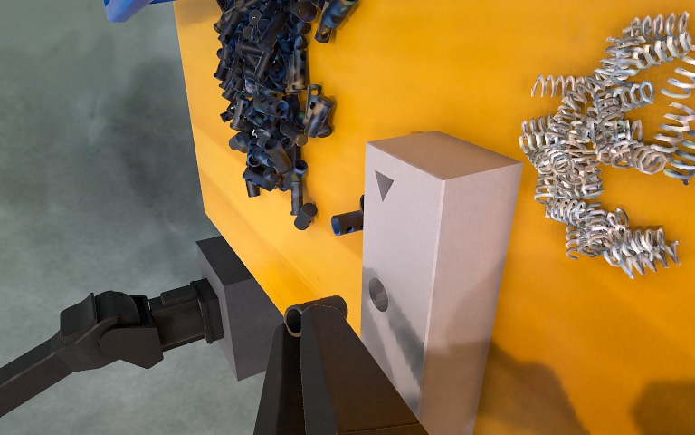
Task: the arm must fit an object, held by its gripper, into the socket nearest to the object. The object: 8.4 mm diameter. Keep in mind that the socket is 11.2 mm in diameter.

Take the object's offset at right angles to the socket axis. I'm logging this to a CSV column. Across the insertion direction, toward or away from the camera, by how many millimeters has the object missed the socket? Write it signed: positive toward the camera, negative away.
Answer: 2.4
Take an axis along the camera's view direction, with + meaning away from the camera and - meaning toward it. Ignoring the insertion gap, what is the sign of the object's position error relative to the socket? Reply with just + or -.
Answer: -
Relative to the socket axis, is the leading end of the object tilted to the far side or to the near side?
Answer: Far side
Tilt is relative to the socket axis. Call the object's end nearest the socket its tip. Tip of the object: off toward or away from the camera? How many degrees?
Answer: Away, 25°
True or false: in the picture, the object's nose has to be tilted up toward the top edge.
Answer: True
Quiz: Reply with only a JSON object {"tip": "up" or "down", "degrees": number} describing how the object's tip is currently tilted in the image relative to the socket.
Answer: {"tip": "down", "degrees": 2}
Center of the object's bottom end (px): [338, 308]
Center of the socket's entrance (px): [378, 294]
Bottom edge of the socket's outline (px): [384, 312]
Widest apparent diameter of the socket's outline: 36 px
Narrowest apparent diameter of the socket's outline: 16 px
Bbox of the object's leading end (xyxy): [327, 294, 348, 323]
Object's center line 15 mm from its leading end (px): [302, 318]
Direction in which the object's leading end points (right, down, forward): [0.63, -0.03, 0.77]
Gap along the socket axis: 15.7 mm
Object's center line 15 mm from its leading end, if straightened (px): [291, 324]
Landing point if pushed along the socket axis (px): [381, 294]
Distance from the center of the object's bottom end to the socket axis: 2.4 mm
